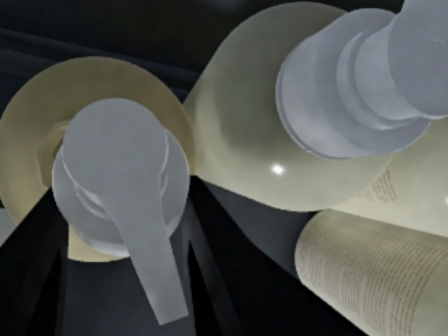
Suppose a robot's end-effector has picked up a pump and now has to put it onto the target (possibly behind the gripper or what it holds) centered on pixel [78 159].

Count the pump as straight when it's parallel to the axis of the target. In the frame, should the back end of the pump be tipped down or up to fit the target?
down

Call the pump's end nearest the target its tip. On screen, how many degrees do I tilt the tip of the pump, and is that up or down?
17.0°, up

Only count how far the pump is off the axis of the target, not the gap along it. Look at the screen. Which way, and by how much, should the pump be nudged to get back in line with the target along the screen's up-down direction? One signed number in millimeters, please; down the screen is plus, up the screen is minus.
-9 mm

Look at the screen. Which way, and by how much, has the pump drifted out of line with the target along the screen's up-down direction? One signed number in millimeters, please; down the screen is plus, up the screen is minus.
+9 mm

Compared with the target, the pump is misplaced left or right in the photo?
Right
